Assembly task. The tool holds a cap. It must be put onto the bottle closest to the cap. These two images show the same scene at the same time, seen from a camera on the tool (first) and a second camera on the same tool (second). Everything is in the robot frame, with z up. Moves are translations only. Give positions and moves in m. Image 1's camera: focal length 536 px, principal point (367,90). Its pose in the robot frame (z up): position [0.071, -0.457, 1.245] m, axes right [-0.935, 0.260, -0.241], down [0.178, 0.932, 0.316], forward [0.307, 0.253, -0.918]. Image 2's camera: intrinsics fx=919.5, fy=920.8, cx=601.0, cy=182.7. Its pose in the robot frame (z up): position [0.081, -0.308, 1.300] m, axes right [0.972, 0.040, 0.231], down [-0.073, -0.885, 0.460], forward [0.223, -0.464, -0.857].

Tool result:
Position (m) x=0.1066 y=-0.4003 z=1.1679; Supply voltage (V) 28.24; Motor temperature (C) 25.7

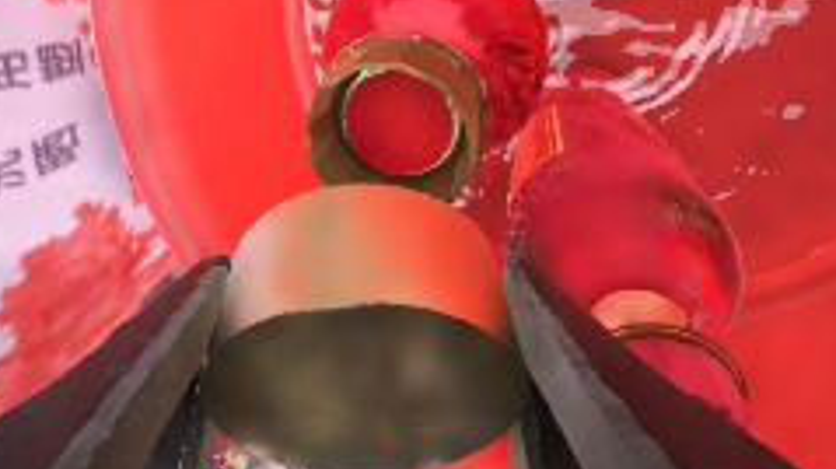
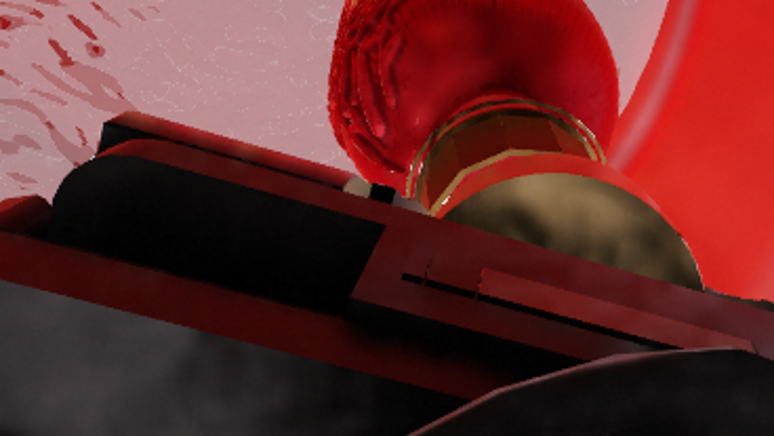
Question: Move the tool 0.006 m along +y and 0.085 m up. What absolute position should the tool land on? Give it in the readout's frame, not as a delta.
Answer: x=0.1066 y=-0.3943 z=1.2529
